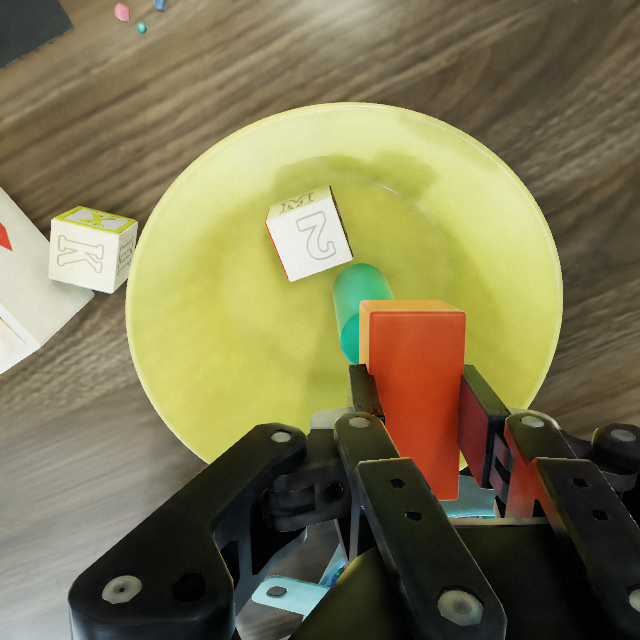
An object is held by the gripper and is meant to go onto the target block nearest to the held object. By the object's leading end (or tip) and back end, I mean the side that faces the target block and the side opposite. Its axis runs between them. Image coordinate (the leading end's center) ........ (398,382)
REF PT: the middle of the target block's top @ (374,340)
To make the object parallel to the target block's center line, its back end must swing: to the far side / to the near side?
far side

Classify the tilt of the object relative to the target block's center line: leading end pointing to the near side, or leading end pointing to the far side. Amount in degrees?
far side, 14°

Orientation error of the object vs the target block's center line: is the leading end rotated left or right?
left

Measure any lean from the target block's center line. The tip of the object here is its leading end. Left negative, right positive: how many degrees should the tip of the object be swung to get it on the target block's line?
4°

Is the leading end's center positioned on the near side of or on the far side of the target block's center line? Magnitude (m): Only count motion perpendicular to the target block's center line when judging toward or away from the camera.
far side, 0.0031 m

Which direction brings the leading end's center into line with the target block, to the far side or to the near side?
near side

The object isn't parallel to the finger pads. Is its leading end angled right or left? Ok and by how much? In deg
0°
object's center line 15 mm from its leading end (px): (406,395)
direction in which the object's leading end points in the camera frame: [-0.02, -0.15, 0.99]
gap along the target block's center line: 0.0313 m
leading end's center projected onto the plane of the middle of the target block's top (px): (385,344)
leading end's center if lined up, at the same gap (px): (385,378)
